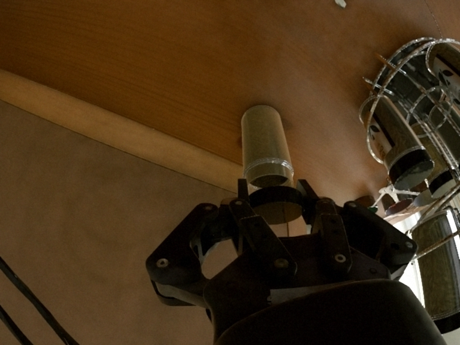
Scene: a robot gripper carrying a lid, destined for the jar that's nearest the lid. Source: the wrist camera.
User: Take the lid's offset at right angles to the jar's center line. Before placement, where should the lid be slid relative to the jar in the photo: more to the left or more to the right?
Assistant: It should be slid more to the left.

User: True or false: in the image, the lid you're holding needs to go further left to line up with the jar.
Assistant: True

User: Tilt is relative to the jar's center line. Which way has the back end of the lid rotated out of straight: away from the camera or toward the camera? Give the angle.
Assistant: Away from the camera, 2°
